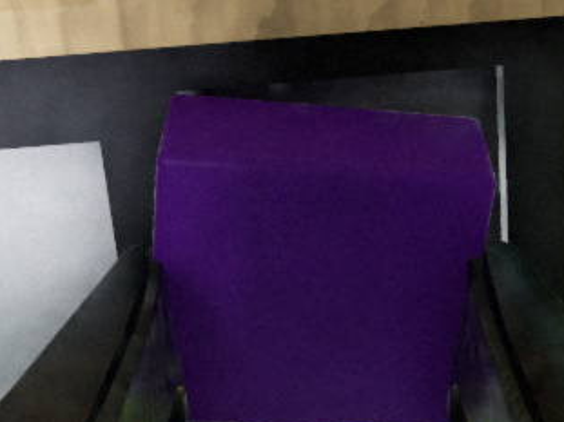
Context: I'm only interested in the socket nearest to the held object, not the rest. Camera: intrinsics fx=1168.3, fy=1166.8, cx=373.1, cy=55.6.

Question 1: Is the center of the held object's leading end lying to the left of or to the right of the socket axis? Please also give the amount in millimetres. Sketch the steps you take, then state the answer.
Leading end at (312, 232), socket at (351, 225)
Gap along the axis ≈ 2.2 mm
Pushed straight in, it lands at (312, 221)
Its miss has a component of 38.6 px to the left
Scale that way ≈ 10.62 px/mm
Offset = 38.6 / 10.62 = 3.6 mm
Answer: Left, 3.6 mm

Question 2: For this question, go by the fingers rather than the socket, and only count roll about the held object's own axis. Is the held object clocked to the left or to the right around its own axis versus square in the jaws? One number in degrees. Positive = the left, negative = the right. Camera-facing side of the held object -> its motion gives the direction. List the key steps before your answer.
Across its leading end, its midline runs from (164, 222) to (457, 242)
Square in the fingers, that would run from (164, 235) to (459, 229)
So it's rolled about 6° to the right
Answer: -6

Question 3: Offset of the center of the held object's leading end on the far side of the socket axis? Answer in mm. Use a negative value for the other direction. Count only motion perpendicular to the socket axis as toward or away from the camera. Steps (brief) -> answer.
Leading end at (312, 232), socket at (351, 225)
Gap along the axis ≈ 2.2 mm
Pushed straight in, it lands at (312, 221)
Its miss has a component of 6.0 px nearer to the camera
Scale that way ≈ 9.53 px/mm
Offset = 6.0 / 9.53 = 0.6 mm
Answer: -0.6

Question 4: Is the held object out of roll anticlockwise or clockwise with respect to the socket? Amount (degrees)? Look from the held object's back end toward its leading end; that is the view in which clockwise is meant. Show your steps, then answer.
Across its leading end, its midline runs from (164, 222) to (457, 242)
Matched to the socket, that would run from (165, 243) to (459, 220)
So it's rolled about 10° clockwise
Answer: Clockwise, 10°

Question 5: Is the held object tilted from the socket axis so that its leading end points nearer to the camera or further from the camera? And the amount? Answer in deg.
Nearer, 6°

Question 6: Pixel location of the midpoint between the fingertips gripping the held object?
(311, 305)

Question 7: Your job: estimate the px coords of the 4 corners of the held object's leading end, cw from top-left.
(170, 89), (480, 114), (437, 357), (158, 340)

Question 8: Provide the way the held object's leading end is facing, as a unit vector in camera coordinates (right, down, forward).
[-0.05, -0.43, 0.90]

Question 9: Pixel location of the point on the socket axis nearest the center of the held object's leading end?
(352, 236)

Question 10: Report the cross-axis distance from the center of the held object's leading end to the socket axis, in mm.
3.7 mm

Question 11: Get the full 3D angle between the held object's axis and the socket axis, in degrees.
7°
